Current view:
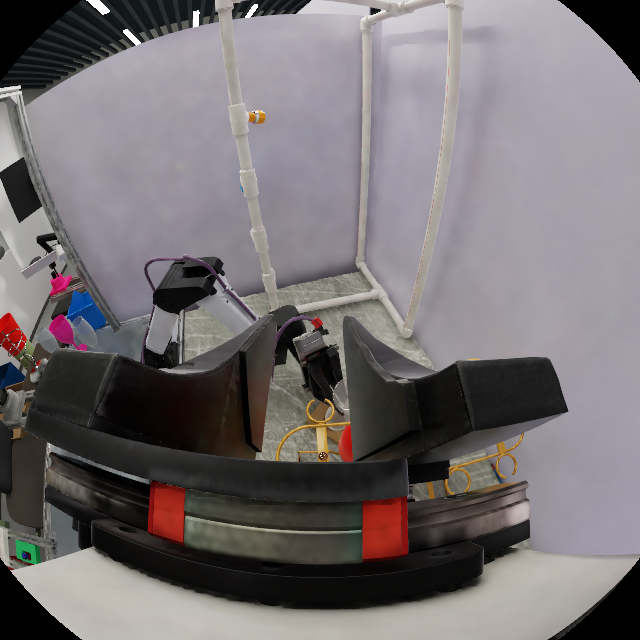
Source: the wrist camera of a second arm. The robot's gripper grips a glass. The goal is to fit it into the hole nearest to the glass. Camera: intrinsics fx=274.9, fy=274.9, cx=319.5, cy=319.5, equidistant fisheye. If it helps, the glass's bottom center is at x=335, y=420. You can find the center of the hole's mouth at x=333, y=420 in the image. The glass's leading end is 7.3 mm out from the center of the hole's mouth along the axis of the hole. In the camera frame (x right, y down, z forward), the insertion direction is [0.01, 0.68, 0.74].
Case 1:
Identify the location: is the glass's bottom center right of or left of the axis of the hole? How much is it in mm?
Can't tell exactly from this view: probably between 2 mm left and 9 mm right. I'd look again from closer, or from another side.
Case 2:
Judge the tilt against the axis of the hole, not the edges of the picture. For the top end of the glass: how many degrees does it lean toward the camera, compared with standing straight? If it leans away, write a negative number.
+10°
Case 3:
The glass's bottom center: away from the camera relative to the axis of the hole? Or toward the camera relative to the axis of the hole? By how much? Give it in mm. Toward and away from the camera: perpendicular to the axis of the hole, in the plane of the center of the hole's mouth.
Can't tell exactly from this view: probably between 8 mm toward and 3 mm away. I'd look again from closer, or from another side.
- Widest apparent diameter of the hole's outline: 22 px
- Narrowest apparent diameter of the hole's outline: 20 px
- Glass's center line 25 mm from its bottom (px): x=337, y=418
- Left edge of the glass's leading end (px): x=325, y=419
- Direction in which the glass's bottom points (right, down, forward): [-0.08, 0.52, 0.85]
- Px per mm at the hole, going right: 0.4
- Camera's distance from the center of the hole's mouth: 67.5 cm
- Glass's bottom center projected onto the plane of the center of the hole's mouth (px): x=335, y=422
